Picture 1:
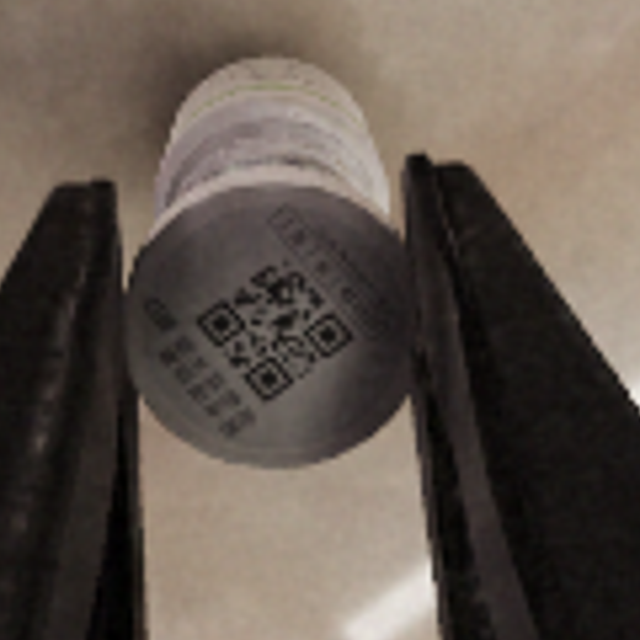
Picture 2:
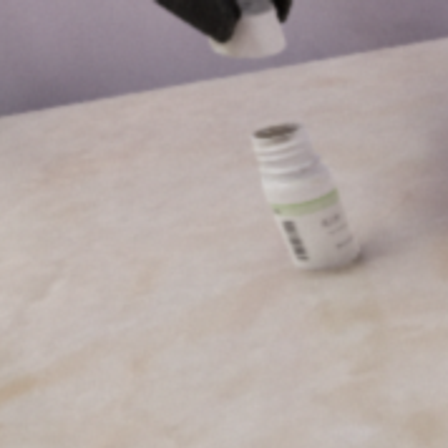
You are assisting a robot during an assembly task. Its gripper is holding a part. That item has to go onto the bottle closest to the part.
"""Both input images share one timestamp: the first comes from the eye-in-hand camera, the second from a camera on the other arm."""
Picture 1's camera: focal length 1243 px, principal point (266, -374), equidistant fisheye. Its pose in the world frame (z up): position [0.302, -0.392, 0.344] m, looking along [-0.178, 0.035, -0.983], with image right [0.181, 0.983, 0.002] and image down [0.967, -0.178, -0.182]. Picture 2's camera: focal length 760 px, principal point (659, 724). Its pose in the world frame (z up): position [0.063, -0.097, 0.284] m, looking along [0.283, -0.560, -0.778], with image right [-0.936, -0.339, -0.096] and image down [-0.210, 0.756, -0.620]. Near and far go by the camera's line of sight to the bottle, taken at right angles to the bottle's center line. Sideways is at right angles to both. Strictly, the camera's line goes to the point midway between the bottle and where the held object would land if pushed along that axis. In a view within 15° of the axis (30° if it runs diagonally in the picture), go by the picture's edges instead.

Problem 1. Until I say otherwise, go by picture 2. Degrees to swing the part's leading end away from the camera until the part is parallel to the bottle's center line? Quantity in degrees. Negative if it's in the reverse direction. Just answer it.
-8
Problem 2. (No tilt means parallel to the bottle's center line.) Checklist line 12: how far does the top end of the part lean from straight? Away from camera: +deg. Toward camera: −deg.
-8°
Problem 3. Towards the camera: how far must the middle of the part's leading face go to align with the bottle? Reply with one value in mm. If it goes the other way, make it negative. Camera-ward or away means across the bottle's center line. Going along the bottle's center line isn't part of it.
-2
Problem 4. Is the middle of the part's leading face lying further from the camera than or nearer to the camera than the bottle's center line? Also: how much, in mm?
nearer, 2 mm
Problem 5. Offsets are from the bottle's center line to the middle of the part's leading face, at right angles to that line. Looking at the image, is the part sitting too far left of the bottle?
No
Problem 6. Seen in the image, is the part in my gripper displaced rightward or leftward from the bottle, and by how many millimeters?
Rightward, 2 mm
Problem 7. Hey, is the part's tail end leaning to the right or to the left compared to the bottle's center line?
right
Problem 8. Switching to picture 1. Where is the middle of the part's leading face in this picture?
(274, 305)
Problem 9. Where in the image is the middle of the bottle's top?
(273, 249)
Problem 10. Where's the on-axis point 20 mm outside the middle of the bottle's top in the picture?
(274, 312)
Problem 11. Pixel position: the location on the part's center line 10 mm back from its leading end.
(274, 326)
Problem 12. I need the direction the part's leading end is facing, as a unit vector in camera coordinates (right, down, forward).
[0.00, 0.36, 0.93]
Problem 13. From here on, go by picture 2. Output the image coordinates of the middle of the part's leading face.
(249, 46)
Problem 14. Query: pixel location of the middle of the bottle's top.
(277, 130)
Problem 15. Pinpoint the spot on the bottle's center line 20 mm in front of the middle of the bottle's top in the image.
(251, 66)
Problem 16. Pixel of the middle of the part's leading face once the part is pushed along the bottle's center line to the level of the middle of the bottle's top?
(282, 130)
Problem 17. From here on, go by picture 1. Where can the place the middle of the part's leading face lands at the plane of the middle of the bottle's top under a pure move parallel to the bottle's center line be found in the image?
(272, 223)
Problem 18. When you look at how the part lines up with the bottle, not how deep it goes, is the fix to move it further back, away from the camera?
Yes
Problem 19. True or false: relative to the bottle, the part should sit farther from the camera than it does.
True
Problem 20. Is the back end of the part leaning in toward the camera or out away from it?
toward
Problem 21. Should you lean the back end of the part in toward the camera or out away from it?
away
